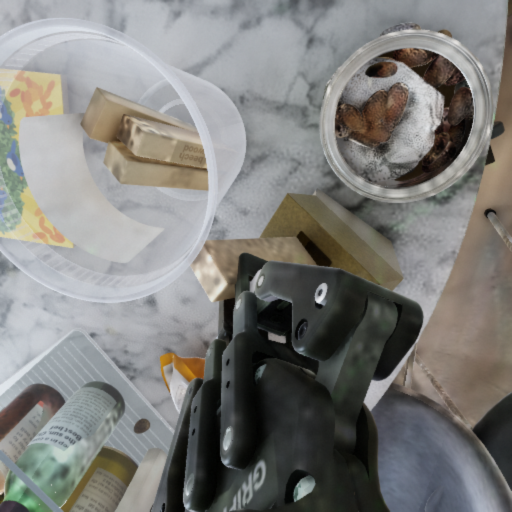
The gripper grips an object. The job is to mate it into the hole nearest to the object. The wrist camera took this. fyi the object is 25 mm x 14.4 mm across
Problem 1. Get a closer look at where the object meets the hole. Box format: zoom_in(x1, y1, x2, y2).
zoom_in(160, 120, 380, 340)
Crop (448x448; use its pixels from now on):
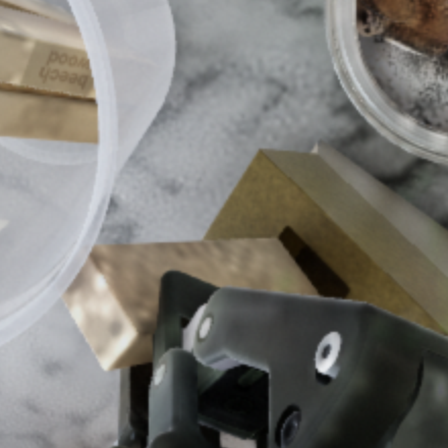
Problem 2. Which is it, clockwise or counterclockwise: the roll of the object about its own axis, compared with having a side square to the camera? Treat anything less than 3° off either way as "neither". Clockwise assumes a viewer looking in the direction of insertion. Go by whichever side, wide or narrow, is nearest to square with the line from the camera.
counterclockwise
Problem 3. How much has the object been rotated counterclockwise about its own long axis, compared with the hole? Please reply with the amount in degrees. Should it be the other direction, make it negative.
-8
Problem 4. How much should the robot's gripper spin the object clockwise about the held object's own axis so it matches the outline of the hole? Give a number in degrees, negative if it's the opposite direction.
-8
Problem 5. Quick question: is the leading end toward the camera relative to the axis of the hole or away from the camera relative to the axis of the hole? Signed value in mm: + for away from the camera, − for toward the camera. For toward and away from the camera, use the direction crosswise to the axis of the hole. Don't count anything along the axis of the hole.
2.2
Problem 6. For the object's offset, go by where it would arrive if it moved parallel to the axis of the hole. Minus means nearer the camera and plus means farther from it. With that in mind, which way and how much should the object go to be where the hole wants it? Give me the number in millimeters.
-2.2 mm
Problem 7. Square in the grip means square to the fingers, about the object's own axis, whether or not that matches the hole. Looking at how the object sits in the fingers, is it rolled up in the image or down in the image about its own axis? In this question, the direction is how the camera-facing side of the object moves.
down
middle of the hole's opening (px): (302,278)
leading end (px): (286,286)
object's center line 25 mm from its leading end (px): (231,292)
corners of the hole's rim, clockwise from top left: (287,224), (351,289), (317,333), (256,268)
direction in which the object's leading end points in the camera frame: [0.65, -0.06, 0.76]
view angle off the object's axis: 35°
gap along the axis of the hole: 4.7 mm
